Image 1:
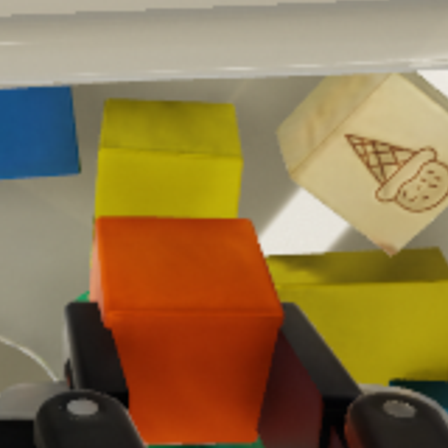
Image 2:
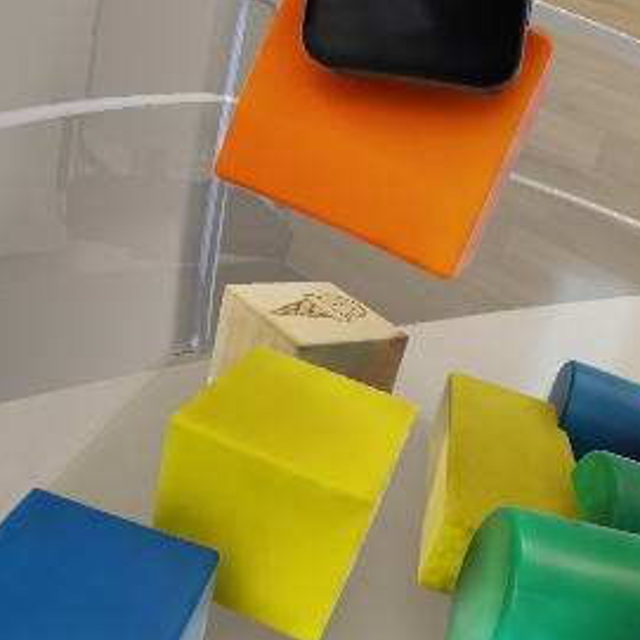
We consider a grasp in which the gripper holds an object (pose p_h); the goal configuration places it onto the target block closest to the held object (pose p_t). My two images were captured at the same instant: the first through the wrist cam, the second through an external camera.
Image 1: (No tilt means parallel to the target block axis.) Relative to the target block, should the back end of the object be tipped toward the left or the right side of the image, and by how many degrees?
Toward the left side, 9 degrees

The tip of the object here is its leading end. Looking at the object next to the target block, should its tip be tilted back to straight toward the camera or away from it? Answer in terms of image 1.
Its tip should be tilted back away from the camera.
